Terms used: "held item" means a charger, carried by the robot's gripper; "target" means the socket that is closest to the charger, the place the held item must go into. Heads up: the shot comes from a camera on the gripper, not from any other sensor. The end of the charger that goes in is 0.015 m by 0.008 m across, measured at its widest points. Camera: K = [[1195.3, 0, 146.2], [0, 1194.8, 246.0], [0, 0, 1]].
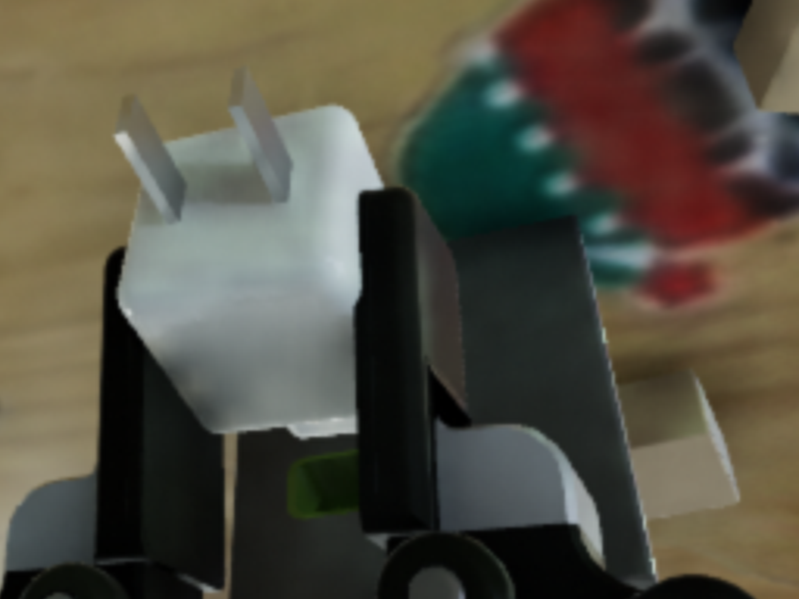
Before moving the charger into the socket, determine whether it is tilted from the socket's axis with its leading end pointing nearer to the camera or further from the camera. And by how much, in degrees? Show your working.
If it were straight, the charger would be seen about 39° from end-on
It's seen about 38° from end-on
Its rear end leans 39 - 38 = 1° nearer to the camera, so its leading end points further from the camera
So: Further, 1 degree
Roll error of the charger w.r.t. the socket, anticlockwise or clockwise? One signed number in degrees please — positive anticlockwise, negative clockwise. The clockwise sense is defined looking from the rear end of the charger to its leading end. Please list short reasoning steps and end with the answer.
Across its leading end, its midline runs from (295, 419) to (403, 407)
Matched to the socket, that would run from (294, 423) to (403, 403)
So it's rolled about 4° clockwise
So: -4
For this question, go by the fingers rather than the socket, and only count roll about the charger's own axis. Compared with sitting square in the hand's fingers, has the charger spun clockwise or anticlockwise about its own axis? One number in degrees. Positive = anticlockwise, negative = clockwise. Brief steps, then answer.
Across its leading end, its midline runs from (295, 419) to (403, 407)
Square in the fingers, that would run from (295, 419) to (403, 407)
So it's rolled about 0°
So: 0
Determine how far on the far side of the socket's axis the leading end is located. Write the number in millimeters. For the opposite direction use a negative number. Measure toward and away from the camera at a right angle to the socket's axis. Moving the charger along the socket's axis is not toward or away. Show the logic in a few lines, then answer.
Leading end at (348, 413), socket at (348, 481)
Gap along the axis ≈ 17.0 mm
Pushed straight in, it lands at (383, 482)
Its miss has a component of 16.5 px nearer to the camera
Scale that way ≈ 5.88 px/mm
Offset = 16.5 / 5.88 = 2.8 mm
So: -2.8
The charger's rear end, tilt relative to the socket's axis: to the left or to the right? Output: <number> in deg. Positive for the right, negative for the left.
-1
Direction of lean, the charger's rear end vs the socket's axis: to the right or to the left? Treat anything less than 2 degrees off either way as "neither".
neither
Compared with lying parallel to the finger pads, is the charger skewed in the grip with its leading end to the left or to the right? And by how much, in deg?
Left, 1 degree
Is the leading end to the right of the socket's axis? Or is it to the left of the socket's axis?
Right
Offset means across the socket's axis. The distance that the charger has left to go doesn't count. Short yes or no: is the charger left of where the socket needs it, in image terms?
No
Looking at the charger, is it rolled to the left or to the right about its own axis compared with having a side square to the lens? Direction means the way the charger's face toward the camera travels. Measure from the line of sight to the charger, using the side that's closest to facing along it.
Left
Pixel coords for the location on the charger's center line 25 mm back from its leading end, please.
(285, 296)
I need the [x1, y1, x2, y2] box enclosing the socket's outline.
[294, 446, 405, 516]
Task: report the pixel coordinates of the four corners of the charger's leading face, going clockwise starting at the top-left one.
(297, 395), (404, 382), (403, 432), (293, 444)
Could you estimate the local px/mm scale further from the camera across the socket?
5.8
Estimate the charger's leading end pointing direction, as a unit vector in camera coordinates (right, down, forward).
[0.41, 0.65, 0.64]
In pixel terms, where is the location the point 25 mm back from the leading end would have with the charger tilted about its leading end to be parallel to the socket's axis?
(287, 293)
